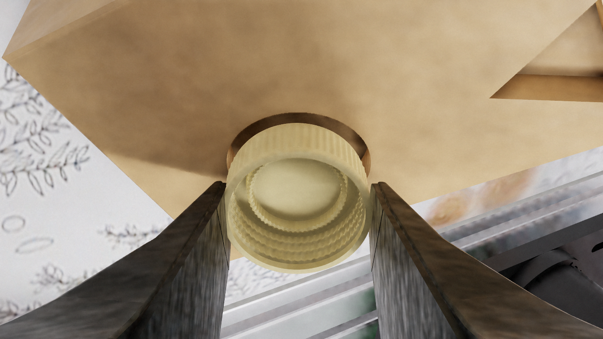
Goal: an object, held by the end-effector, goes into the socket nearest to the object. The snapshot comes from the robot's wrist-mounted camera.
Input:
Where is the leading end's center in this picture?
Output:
(296, 180)

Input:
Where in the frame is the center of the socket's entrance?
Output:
(298, 165)

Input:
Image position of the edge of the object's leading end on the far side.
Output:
(295, 233)

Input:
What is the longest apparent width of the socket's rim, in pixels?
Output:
144 px

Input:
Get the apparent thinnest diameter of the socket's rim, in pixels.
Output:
98 px

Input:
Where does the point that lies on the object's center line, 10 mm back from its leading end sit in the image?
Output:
(296, 206)

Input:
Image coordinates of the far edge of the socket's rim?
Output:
(297, 211)

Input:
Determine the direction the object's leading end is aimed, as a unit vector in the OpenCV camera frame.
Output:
[0.00, -0.53, 0.85]

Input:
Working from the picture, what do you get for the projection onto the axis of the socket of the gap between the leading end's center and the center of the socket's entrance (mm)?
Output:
4.5 mm

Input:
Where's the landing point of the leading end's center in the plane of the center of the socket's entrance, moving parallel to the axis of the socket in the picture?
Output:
(297, 164)

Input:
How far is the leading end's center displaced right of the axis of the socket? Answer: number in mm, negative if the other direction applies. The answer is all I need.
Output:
-0.3

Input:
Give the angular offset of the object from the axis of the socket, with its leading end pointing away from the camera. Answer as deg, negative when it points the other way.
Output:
15

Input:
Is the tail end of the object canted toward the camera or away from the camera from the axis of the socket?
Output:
toward
